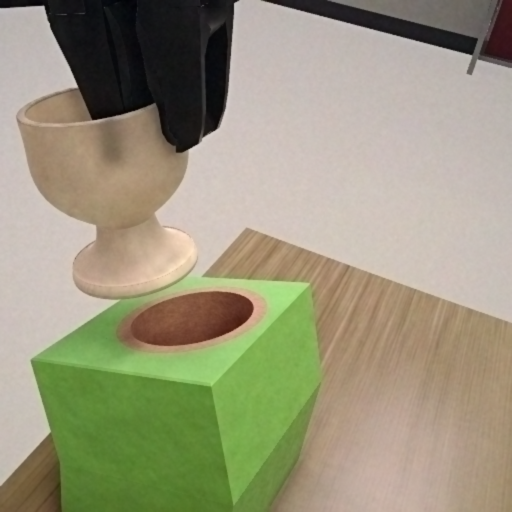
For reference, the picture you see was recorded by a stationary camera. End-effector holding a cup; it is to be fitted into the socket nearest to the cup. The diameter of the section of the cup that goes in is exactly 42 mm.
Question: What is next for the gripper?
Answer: Tilt the cup's rear end 10 degrees further from the camera, pivoting on its leading end. Shift the cup 15 mm to the right and 4 mm nearer to the camera. Then push it straight in.
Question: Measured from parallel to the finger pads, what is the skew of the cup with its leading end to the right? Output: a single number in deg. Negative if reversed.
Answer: 1
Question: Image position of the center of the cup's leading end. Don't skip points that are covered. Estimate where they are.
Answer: [136, 265]
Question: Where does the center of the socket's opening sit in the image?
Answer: [192, 316]
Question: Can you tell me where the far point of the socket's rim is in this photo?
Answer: [185, 294]
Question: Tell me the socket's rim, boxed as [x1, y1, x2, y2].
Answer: [130, 291, 253, 345]
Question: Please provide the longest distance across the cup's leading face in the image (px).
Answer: 127
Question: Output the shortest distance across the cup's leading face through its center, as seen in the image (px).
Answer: 59
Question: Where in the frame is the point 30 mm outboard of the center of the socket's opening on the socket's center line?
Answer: [176, 234]
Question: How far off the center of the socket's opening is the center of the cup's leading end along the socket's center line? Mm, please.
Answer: 21 mm
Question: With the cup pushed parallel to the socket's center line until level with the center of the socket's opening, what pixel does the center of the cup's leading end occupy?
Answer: [148, 321]
